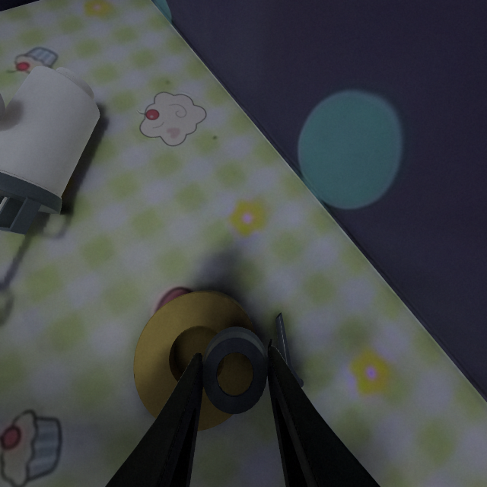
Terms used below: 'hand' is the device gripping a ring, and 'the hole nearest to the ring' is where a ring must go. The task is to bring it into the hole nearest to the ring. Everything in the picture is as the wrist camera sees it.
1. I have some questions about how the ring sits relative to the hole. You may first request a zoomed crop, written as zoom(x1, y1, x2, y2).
zoom(110, 287, 310, 487)
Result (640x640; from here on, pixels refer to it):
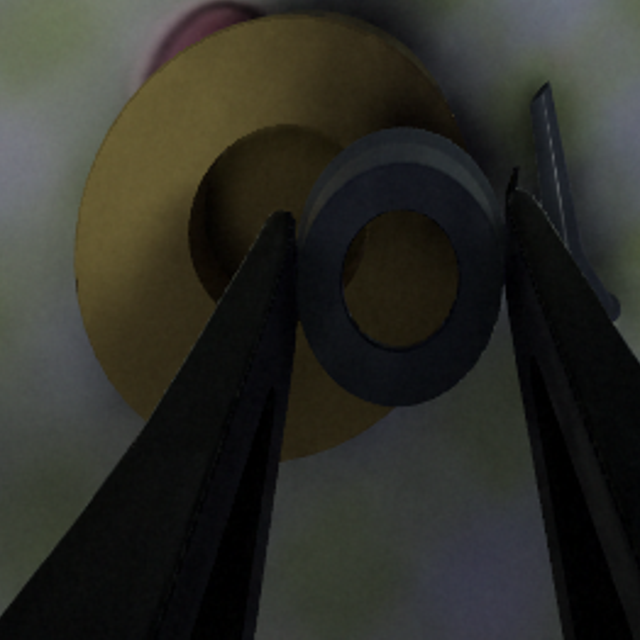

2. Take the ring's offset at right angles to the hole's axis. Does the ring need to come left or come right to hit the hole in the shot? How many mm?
Left, 23.3 mm

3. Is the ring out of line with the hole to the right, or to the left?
right

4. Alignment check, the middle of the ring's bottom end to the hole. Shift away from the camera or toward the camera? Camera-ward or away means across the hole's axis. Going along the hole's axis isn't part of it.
Away

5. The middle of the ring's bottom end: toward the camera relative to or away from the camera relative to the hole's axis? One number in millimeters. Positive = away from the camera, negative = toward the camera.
-10.2

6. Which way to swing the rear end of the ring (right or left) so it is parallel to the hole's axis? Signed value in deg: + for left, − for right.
-2.3

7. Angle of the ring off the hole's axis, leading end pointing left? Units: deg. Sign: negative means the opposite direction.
-2.3

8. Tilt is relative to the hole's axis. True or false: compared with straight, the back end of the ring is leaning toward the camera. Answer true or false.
true

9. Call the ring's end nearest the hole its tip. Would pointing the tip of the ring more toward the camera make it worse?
No
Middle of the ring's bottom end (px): (401, 241)
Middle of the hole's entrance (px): (280, 221)
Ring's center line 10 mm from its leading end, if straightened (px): (401, 271)
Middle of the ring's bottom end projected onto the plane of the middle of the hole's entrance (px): (400, 195)
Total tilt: 5.9 degrees
